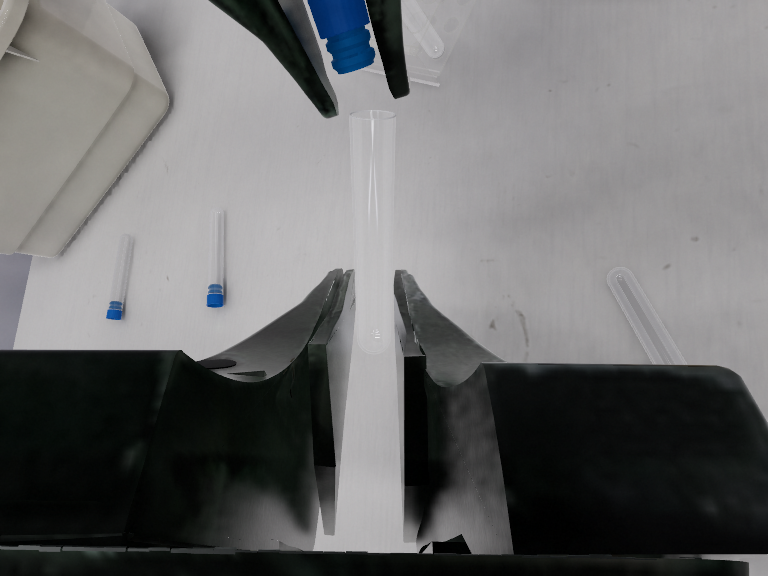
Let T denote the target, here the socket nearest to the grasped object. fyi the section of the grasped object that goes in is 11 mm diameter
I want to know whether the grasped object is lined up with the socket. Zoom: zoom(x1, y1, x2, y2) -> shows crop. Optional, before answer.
zoom(260, 0, 460, 200)
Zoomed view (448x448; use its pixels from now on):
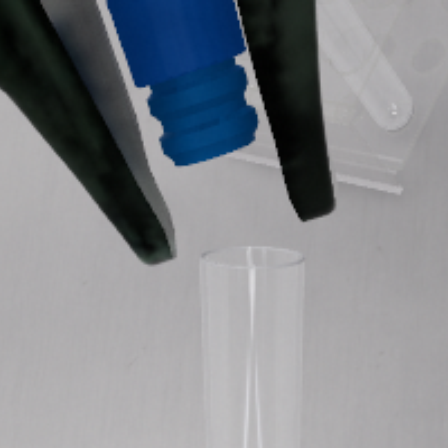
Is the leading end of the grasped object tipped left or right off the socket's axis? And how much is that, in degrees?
right, 16°
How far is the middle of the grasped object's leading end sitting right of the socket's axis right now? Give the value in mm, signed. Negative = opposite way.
-3.9
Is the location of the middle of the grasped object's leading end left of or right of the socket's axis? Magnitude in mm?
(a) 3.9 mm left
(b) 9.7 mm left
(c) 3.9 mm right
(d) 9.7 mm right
a
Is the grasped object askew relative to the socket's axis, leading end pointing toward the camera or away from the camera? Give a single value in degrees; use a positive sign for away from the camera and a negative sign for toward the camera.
1
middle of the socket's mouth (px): x=252, y=255
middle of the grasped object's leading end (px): x=215, y=152
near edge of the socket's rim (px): x=252, y=265
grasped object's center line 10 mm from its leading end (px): x=185, y=52
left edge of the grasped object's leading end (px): x=168, y=167
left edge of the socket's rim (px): x=201, y=256
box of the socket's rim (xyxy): [202, 246, 301, 265]
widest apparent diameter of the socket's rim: 99 px
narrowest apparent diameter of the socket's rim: 19 px
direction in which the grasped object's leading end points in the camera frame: [0.28, 0.81, 0.52]
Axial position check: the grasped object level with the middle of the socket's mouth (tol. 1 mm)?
no
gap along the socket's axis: 10.5 mm
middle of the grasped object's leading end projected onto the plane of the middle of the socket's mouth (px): x=217, y=253
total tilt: 17°
